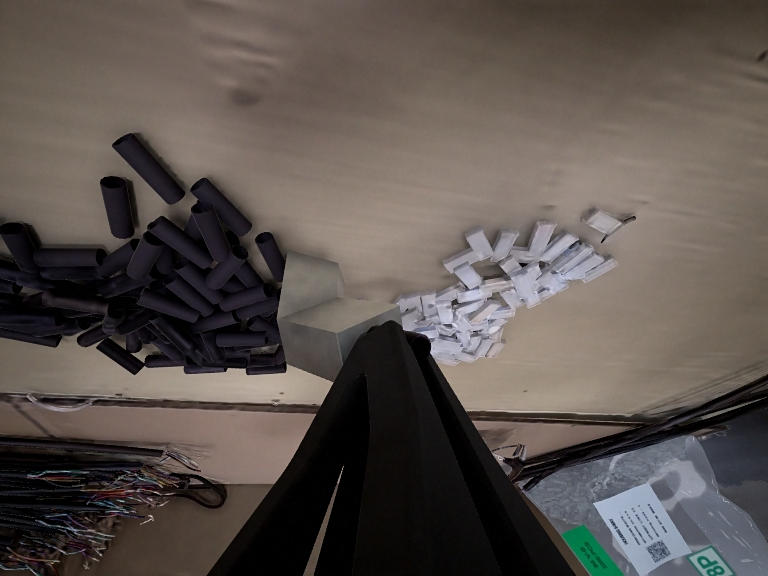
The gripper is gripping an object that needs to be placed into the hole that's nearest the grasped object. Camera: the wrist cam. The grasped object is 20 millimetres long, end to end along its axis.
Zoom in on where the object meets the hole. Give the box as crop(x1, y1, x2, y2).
crop(320, 250, 470, 400)
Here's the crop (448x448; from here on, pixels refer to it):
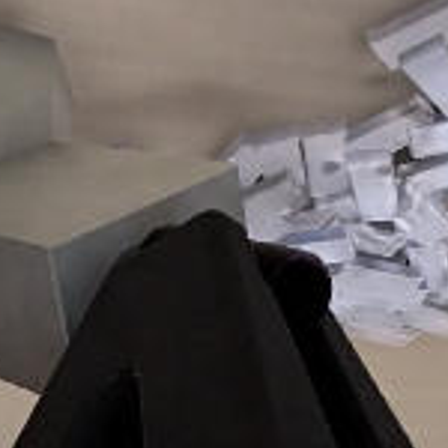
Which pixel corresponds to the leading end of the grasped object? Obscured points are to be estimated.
(167, 258)
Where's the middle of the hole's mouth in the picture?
(138, 288)
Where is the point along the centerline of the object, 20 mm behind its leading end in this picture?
(298, 291)
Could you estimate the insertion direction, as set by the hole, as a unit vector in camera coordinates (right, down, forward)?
[-0.71, -0.05, 0.71]
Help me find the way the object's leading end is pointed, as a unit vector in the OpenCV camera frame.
[-0.53, -0.01, 0.85]
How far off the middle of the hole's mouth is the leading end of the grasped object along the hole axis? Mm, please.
2.7 mm
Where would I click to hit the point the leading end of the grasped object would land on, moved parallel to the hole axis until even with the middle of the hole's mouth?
(147, 254)
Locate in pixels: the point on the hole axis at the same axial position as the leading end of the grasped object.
(158, 293)
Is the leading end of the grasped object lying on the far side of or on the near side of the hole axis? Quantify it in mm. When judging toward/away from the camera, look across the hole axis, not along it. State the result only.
0.0 mm
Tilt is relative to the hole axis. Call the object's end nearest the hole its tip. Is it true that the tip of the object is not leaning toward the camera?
Yes
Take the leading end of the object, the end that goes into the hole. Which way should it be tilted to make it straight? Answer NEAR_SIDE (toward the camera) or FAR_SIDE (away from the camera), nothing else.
NEAR_SIDE
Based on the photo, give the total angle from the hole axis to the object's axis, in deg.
13 deg
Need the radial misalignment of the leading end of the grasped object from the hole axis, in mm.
3.3 mm
